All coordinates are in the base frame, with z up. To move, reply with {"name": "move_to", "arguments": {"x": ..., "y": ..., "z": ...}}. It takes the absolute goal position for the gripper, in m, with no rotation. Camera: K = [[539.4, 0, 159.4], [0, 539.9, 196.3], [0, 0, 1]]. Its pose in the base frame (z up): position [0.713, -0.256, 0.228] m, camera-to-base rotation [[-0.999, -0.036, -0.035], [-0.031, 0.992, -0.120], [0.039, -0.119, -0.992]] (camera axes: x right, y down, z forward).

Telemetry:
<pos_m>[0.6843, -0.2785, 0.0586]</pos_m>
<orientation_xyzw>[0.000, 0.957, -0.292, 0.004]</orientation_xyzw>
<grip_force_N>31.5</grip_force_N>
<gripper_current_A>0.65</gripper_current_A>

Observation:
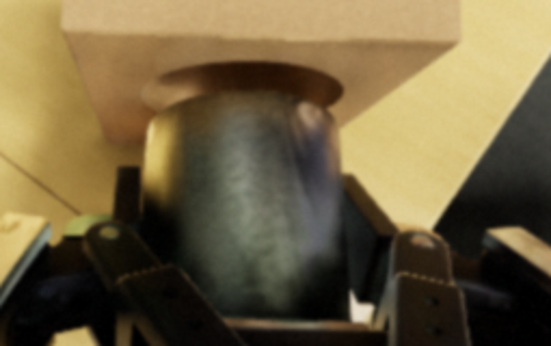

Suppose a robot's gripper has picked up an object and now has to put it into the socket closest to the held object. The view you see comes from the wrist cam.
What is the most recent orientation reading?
[0.000, 0.957, -0.292, 0.004]
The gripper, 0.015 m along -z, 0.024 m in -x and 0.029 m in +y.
{"name": "move_to", "arguments": {"x": 0.6603, "y": -0.2495, "z": 0.0436}}
